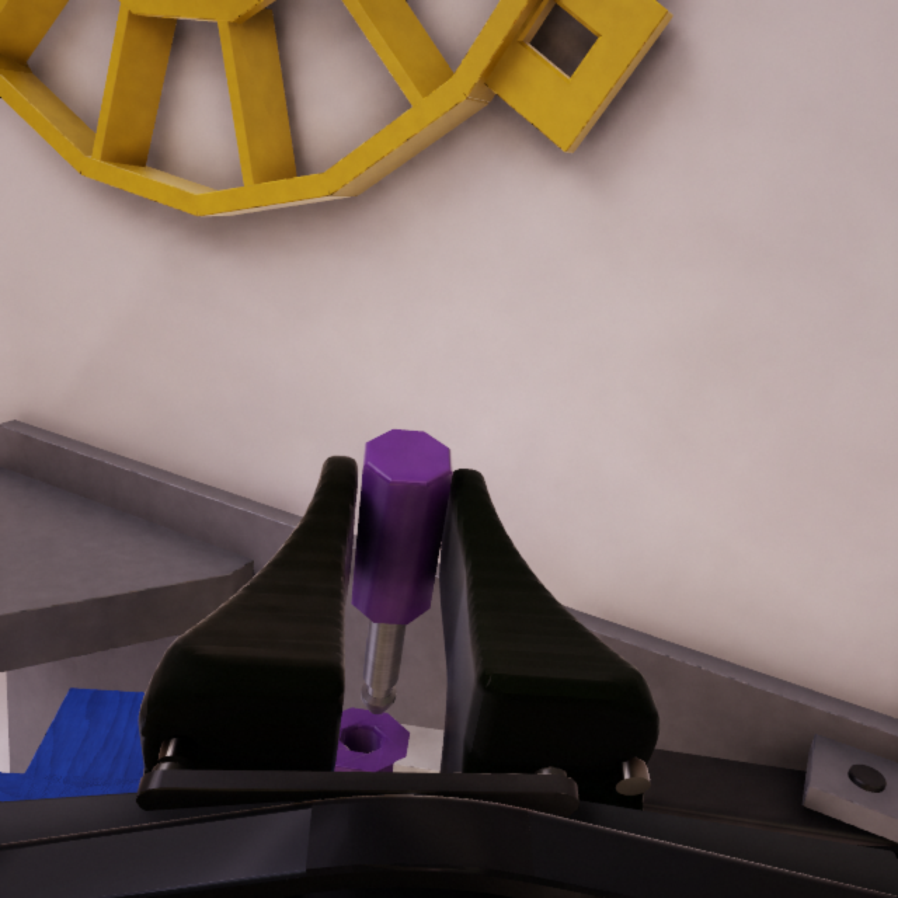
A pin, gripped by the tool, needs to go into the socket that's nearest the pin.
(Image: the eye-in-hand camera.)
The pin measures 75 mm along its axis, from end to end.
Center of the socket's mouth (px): [362, 738]
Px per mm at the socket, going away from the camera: 2.7
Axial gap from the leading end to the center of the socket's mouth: 8.3 mm
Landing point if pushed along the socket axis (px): [373, 737]
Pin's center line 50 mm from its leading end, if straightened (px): [399, 508]
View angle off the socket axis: 54 degrees
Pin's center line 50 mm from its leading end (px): [396, 553]
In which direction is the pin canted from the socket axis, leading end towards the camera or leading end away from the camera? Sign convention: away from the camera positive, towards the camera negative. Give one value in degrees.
19
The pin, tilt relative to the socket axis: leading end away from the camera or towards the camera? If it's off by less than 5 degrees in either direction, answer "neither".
Away
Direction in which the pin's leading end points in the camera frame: [-0.13, 0.78, 0.61]
